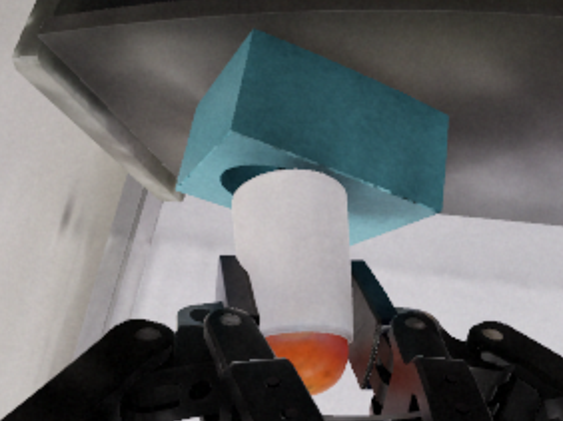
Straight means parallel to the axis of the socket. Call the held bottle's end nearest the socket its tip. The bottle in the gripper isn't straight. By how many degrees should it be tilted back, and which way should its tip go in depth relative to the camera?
9.0°, tip toward the camera
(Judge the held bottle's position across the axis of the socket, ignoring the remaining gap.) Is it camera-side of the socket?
Yes.
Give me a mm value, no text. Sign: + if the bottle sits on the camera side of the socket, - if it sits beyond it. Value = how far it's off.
11.6
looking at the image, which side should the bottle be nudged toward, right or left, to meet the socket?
left
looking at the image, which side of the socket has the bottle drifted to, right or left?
right
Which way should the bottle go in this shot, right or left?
It should go left.
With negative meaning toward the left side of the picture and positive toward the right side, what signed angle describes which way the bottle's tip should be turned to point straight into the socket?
+13.0°
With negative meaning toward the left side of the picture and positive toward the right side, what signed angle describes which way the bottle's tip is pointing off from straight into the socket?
-13.0°
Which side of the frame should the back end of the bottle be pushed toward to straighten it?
Left
